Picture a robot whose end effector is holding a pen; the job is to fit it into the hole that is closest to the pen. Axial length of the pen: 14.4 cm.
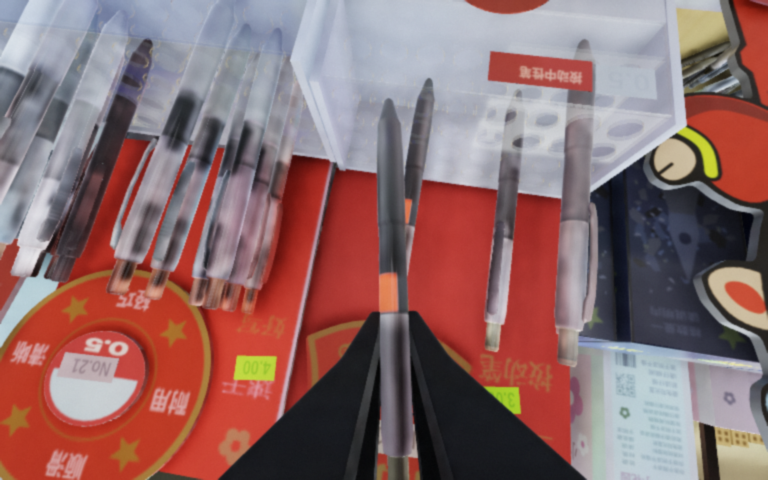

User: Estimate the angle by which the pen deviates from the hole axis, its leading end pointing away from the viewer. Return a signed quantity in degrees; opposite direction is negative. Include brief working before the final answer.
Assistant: If it were straight, the pen would be seen about 51° from end-on
It's seen about 49° from end-on
Its rear end leans 51 - 49 = 2° toward the viewer, so its leading end points away from the viewer
Answer: +2
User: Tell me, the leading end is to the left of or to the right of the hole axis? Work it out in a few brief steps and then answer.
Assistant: Leading end at (388, 99), hole at (383, 103)
Gap along the axis ≈ 2.5 mm
Pushed straight in, it lands at (389, 95)
Its miss has a component of 4.0 px to the right
Scale that way ≈ 2.28 px/mm
Offset = 4.0 / 2.28 = 1.8 mm
Answer: Right
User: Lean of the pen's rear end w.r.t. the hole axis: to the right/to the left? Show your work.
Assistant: Leading end at (388, 99)
50 mm back along its center line: (391, 207)
If it were straight, that would be at (368, 207)
The difference has a component of 22.5 px to the right
At about 2.6 px/mm, that's 22.5 / 2.6 = 8.7 mm
Its rear end leans asin(8.7 / 50) = 10° that way, so its leading end points to the left
Answer: Right
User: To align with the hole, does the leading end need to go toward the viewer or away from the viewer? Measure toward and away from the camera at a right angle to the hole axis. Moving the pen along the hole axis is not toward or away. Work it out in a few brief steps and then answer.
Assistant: Leading end at (388, 99), hole at (383, 103)
Gap along the axis ≈ 2.5 mm
Pushed straight in, it lands at (389, 95)
Its miss has a component of 8.8 px toward the viewer
Scale that way ≈ 1.56 px/mm
Offset = 8.8 / 1.56 = 5.6 mm
Answer: Away
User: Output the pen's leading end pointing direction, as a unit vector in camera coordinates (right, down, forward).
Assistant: [-0.02, -0.95, 0.31]
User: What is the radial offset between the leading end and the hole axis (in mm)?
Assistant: 5.9 mm
